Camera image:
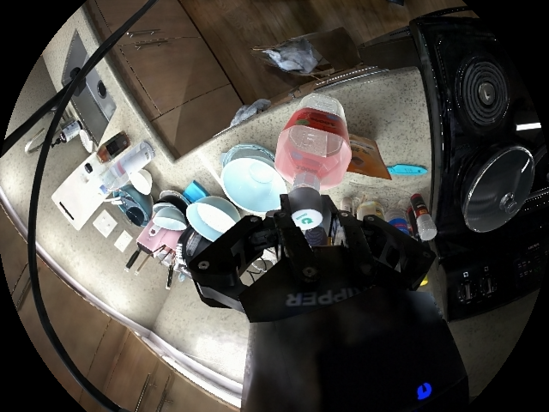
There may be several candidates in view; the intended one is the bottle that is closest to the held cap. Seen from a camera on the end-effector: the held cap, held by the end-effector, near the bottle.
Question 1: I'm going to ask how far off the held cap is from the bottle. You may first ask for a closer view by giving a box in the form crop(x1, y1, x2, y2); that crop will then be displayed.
crop(260, 150, 360, 250)
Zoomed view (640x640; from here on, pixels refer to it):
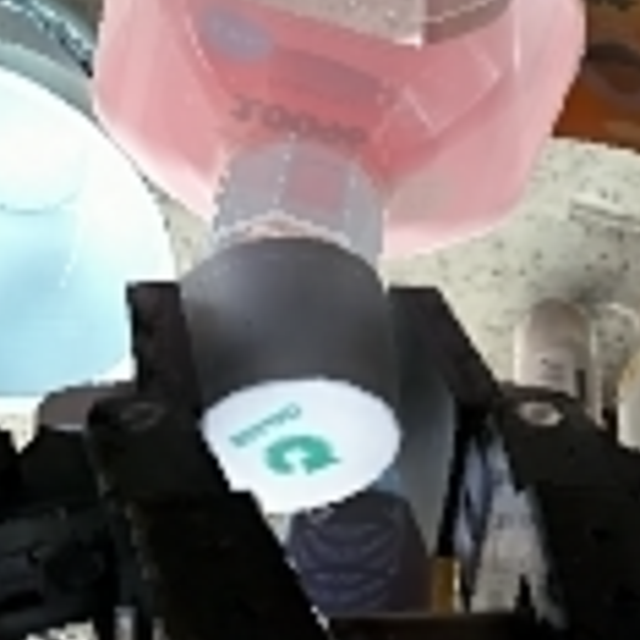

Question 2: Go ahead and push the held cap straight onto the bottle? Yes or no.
No. Swing the held cap's back end 15° left and 4° toward the camera, pivoting on its leading end. Then guide it straight on.

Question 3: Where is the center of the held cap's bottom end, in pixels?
(275, 318)

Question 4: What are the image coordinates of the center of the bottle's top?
(282, 286)

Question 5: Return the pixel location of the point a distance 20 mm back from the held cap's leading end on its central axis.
(290, 430)

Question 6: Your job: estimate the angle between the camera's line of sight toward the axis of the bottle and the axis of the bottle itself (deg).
41°

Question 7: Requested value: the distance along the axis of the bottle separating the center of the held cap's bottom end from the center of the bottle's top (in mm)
7 mm

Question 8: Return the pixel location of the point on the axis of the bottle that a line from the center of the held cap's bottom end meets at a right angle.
(274, 319)

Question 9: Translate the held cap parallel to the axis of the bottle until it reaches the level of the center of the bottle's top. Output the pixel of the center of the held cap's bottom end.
(282, 285)

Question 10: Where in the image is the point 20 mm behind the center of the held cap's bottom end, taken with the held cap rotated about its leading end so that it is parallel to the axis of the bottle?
(253, 419)

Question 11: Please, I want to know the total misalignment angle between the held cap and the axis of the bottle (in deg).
15°
